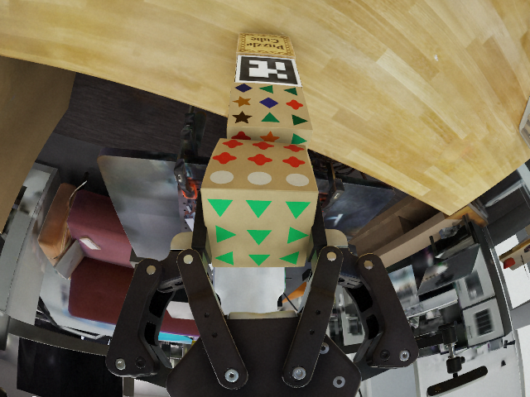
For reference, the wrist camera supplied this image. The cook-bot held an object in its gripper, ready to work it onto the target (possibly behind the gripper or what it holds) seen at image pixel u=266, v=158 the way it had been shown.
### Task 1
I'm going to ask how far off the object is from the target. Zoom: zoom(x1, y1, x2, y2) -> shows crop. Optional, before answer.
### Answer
zoom(150, 70, 350, 270)
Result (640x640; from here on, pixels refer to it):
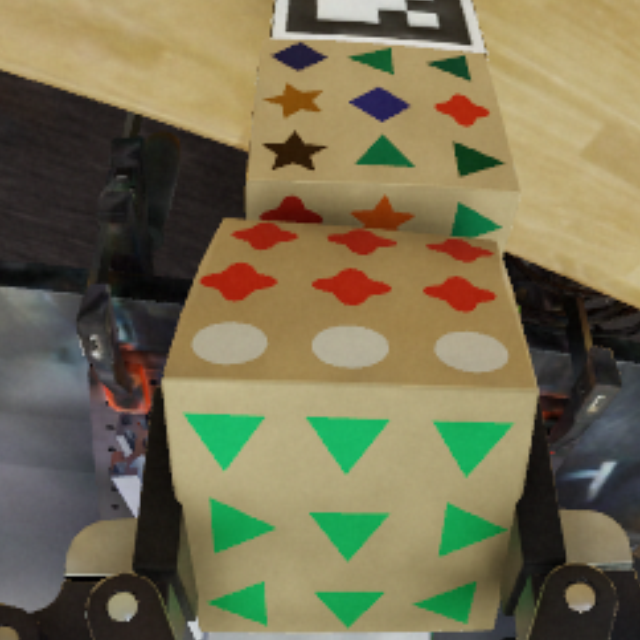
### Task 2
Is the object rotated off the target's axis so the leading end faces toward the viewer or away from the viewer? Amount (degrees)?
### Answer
away, 19 deg
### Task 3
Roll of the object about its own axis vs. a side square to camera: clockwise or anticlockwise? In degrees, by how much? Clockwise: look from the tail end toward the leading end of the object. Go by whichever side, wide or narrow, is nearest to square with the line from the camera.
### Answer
clockwise, 7 deg
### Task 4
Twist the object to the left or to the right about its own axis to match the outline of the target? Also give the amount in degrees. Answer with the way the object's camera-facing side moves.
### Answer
left, 1 deg
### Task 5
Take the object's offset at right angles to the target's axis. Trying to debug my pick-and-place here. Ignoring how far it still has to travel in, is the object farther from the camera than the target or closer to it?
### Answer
Farther
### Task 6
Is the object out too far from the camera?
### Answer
Yes
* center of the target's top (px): (372, 283)
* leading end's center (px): (345, 345)
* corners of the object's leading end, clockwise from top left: (216, 216), (497, 238), (454, 454), (214, 440)
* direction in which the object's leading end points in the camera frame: [-0.04, -0.59, 0.81]
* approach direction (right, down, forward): [-0.04, -0.82, 0.57]
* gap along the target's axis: 14.8 mm
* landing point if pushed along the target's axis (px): (344, 294)
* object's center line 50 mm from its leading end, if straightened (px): (351, 557)
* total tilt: 19 deg
